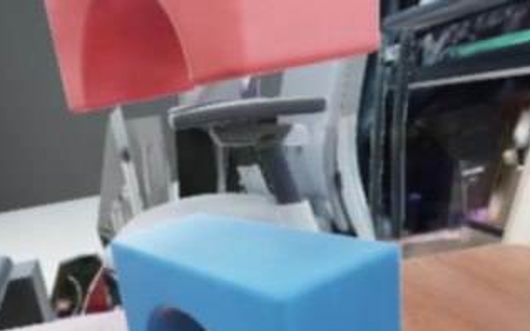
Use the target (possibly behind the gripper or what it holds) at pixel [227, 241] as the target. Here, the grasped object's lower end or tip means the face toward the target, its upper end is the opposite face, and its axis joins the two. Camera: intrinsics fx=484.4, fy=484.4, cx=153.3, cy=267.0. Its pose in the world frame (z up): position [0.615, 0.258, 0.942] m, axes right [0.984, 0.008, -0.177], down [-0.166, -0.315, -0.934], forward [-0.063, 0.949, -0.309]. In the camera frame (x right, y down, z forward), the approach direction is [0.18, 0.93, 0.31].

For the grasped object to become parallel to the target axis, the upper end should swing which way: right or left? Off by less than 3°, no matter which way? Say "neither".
neither
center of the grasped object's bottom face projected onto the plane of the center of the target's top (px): (217, 240)
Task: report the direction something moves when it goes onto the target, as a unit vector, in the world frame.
[0.00, 0.00, -1.00]
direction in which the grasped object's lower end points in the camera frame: [0.18, 0.93, 0.32]
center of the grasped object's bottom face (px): (195, 88)
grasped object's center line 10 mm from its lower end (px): (186, 32)
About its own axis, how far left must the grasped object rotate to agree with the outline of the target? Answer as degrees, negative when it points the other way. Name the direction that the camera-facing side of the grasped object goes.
1
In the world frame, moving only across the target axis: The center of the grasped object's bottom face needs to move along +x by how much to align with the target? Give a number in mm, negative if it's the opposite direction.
2.0
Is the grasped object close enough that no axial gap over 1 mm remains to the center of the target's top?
no
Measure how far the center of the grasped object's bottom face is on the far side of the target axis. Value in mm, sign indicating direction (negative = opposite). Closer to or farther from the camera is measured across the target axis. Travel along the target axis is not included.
1.5
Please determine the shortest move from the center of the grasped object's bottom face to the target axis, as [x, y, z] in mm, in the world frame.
[2.0, -1.7, 0.0]
